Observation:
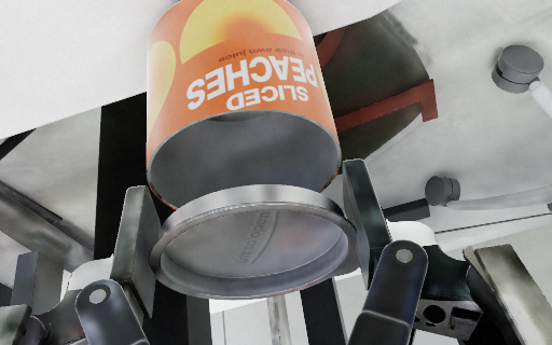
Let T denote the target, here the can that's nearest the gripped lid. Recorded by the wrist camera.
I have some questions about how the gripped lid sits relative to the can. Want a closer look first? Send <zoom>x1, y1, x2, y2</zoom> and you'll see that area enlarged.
<zoom>100, 45, 400, 345</zoom>
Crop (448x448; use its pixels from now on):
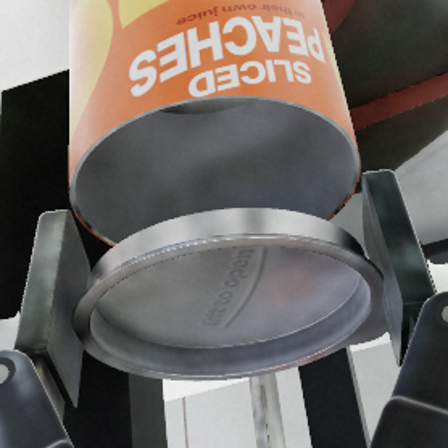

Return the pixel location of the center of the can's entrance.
[218, 188]

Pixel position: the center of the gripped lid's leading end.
[229, 286]

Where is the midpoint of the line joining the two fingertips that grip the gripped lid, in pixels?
[224, 205]

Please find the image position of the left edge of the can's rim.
[77, 205]

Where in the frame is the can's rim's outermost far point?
[226, 257]

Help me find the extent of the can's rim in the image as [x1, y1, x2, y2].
[75, 96, 352, 258]

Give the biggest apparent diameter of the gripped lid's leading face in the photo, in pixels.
281 px

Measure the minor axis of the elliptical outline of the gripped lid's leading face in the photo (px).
134 px

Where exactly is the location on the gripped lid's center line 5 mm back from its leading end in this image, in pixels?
[231, 307]

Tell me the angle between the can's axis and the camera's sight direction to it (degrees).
56°

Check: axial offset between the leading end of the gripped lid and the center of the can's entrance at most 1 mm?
No

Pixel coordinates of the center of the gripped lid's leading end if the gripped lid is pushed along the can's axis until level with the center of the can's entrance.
[220, 210]

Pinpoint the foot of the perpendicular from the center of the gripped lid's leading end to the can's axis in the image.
[227, 266]

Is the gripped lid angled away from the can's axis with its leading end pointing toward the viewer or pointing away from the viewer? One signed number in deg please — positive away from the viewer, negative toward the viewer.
1

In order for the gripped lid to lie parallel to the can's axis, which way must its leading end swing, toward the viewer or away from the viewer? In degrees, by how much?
Toward, 1°

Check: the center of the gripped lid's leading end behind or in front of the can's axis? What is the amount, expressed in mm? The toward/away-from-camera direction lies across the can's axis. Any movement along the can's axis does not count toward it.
Behind, 9.0 mm

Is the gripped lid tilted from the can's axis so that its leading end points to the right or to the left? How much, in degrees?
Right, 1°
